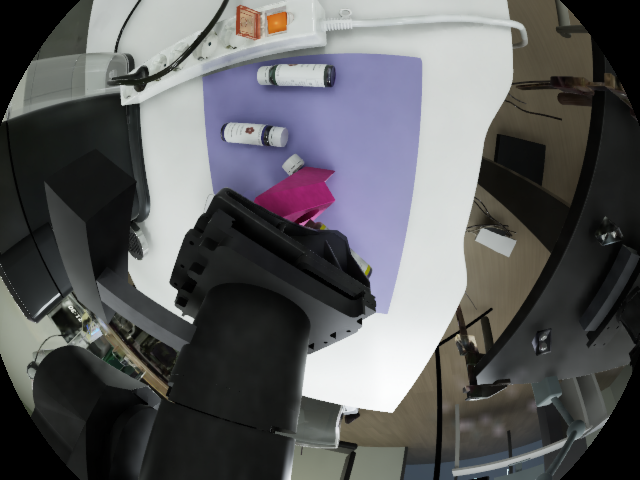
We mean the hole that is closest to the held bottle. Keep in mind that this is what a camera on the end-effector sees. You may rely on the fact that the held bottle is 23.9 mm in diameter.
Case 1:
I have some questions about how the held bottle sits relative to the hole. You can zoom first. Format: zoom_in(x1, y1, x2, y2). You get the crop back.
zoom_in(260, 170, 360, 270)
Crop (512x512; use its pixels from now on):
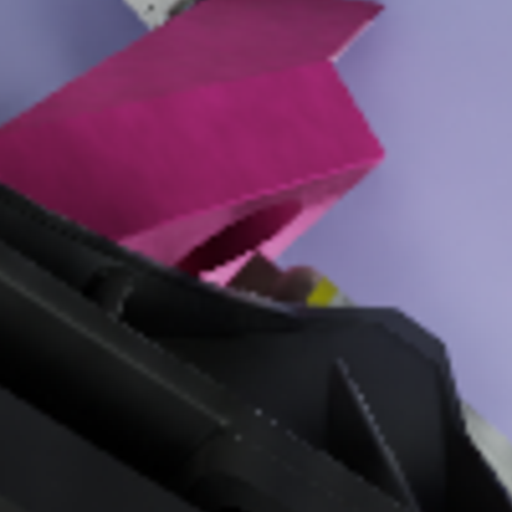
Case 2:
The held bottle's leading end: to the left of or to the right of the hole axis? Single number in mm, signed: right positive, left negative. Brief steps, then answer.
Leading end at (225, 285), hole at (237, 241)
Gap along the axis ≈ 6.9 mm
Pushed straight in, it lands at (205, 249)
Its miss has a component of 31.5 px left
Scale that way ≈ 5.98 px/mm
Offset = 31.5 / 5.98 = 5.3 mm
Answer: -5.3
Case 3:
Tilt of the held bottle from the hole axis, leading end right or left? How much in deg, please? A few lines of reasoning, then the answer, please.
Leading end at (225, 285)
10 mm back along its center line: (271, 325)
If it were straight, that would be at (254, 338)
The difference has a component of 20.5 px right
At about 6.12 px/mm, that's 20.5 / 6.12 = 3.3 mm
Its rear end leans asin(3.3 / 10) = 19° that way, so its leading end points left
Answer: 19° left
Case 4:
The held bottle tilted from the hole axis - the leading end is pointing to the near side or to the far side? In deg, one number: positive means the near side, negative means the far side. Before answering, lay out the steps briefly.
If it were straight, the held bottle would be seen about 79° from end-on
It's seen about 91° from end-on
Its rear end leans 91 - 79 = 12° to the far side, so its leading end points to the near side
Answer: 12
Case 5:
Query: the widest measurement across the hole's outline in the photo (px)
151
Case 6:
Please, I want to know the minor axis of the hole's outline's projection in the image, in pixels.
34
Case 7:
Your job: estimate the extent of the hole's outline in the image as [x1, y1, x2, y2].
[170, 200, 303, 279]
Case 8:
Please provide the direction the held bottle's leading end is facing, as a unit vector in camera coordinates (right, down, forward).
[-0.75, -0.66, -0.11]
